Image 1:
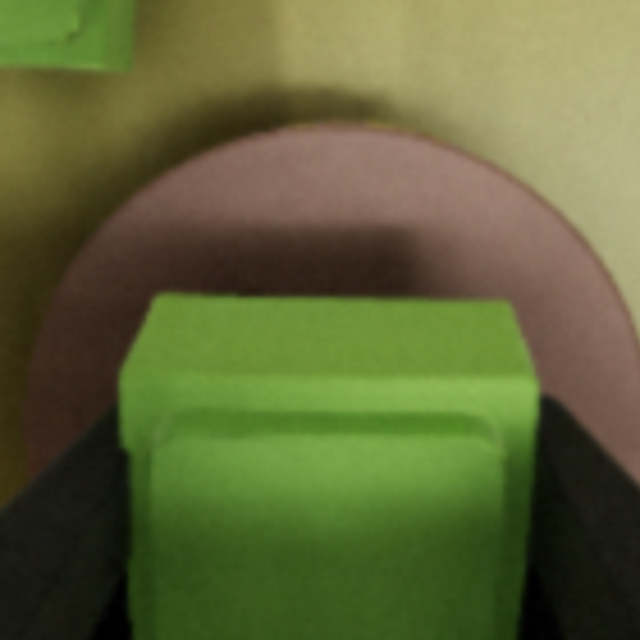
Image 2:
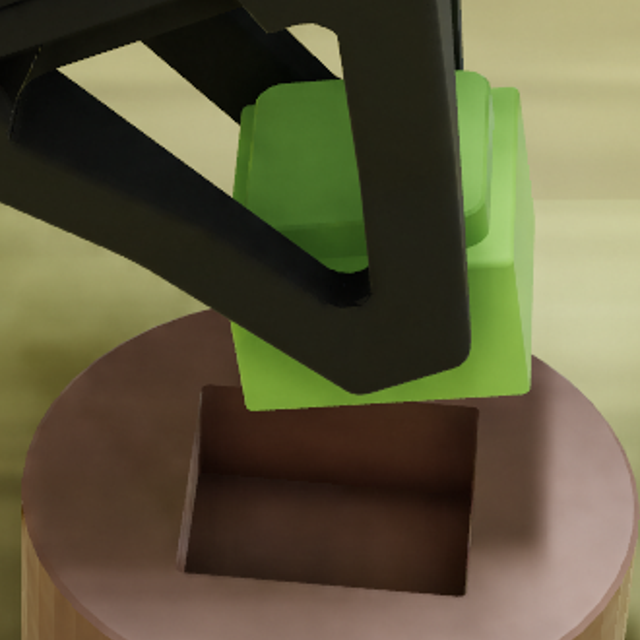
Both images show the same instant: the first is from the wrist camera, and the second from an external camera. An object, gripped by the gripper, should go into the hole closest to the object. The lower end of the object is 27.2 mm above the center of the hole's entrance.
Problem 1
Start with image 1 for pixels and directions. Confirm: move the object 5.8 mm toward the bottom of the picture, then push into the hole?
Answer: Not yet. Swing the object's rear end 10° toward the top of the picture, pivoting on its leading end. Then make that move, and slide it straight in.
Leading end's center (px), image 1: [330, 458]
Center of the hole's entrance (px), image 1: [336, 442]
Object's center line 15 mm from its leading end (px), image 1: [326, 536]
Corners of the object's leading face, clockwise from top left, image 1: [154, 292], [511, 299], [492, 602], [163, 595]
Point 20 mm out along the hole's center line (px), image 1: [332, 494]
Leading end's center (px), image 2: [393, 312]
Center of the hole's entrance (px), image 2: [330, 487]
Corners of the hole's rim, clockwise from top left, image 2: [202, 384], [480, 407], [466, 597], [174, 571]
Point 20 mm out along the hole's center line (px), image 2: [339, 358]
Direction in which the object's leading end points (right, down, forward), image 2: [0.15, 0.74, 0.65]
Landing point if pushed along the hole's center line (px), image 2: [379, 490]
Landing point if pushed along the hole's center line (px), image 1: [337, 394]

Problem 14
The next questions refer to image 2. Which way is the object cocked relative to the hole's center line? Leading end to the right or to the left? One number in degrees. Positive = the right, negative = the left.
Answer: +10

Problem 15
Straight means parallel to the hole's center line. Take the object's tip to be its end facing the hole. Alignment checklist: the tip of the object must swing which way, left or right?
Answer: left
